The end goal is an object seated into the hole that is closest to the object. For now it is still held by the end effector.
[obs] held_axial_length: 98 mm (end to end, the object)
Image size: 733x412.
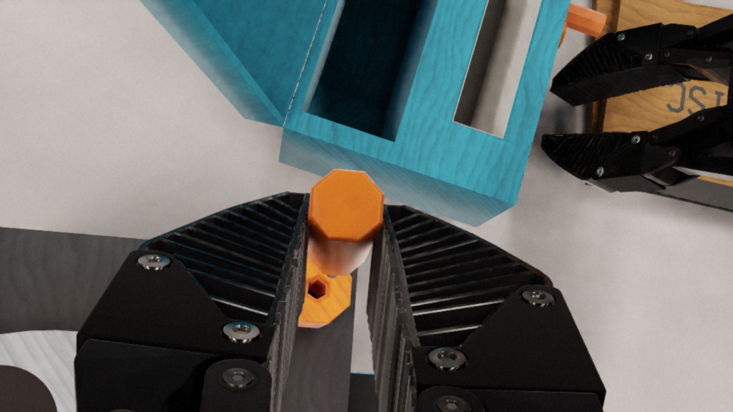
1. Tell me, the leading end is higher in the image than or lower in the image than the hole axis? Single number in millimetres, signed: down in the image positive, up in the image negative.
-3.2
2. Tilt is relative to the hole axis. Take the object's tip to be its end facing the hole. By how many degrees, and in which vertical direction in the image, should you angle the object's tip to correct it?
2° up
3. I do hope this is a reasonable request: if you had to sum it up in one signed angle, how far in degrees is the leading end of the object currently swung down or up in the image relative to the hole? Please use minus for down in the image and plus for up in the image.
-2°
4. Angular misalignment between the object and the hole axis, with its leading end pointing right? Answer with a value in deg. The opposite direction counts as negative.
4
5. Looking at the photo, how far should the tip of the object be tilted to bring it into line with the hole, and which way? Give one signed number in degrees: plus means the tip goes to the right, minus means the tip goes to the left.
-4°
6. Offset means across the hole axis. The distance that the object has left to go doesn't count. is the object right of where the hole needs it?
yes
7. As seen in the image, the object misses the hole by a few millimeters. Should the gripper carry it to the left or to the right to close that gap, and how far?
To the left, 2.9 mm
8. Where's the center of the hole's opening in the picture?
(317, 288)
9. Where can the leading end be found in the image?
(331, 273)
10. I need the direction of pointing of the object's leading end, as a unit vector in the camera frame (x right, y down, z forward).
[-0.07, 0.21, 0.97]
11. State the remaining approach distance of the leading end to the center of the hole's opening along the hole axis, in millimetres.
Unclear from nearly end-on: roughly 0 to 27 mm. A look from the side would help.
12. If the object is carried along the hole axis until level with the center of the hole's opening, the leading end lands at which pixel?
(326, 278)
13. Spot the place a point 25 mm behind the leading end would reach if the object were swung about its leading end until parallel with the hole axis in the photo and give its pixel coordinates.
(340, 263)
